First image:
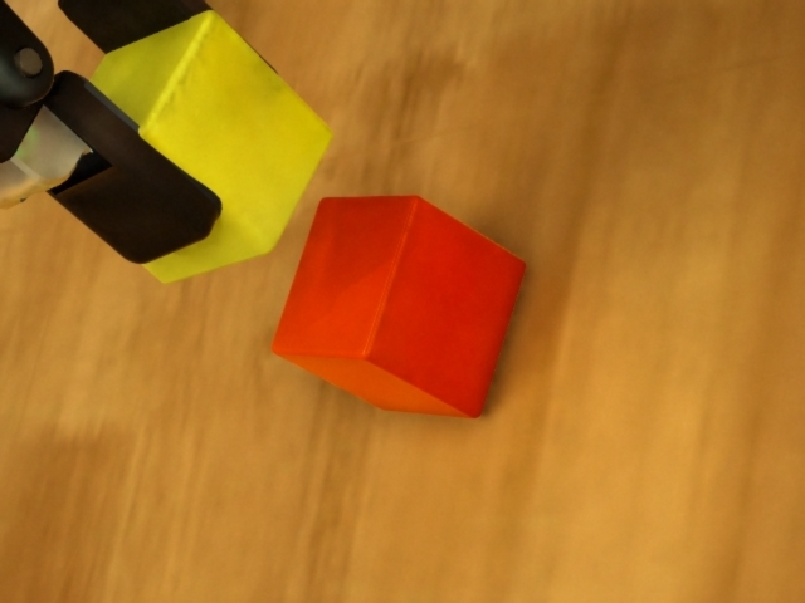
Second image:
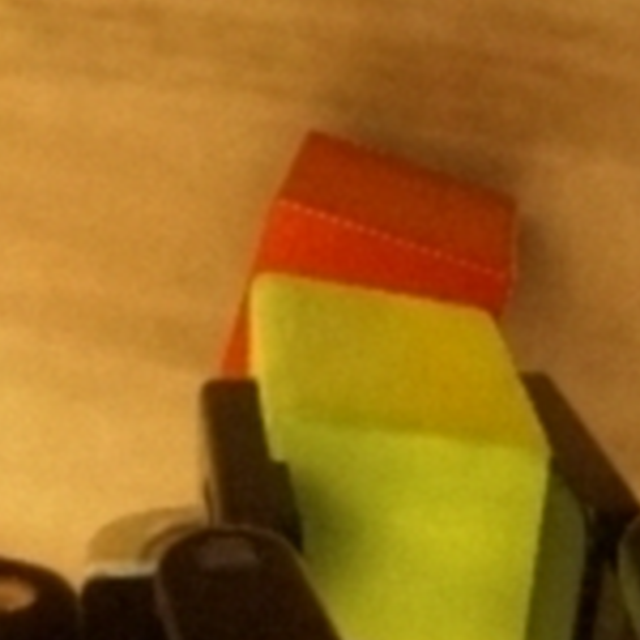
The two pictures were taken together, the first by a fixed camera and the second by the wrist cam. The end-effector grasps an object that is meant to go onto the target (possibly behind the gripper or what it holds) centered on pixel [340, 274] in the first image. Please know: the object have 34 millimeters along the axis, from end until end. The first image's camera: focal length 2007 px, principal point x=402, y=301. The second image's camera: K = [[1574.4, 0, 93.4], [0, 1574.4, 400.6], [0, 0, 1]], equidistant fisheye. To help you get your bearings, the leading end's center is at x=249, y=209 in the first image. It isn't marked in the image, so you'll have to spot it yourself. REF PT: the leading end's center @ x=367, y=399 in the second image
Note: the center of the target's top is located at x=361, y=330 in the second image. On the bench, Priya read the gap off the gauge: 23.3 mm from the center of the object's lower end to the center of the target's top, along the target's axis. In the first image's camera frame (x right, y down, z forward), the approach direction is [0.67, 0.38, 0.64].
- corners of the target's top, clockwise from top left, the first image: x=318, y=195, x=418, y=193, x=364, y=359, x=265, y=351
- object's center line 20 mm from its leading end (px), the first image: x=176, y=140
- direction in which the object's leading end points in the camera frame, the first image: [0.60, 0.59, 0.54]
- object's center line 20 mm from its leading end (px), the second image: x=392, y=487
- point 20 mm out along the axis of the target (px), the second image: x=343, y=394
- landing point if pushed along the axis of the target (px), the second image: x=387, y=324
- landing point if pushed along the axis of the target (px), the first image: x=338, y=260

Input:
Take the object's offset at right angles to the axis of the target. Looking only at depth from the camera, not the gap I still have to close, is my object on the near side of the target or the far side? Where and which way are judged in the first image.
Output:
It's on the far side.

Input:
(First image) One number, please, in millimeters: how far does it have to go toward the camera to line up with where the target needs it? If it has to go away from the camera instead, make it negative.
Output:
+2.8 mm

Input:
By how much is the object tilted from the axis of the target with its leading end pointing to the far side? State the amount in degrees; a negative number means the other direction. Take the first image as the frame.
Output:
-5.9
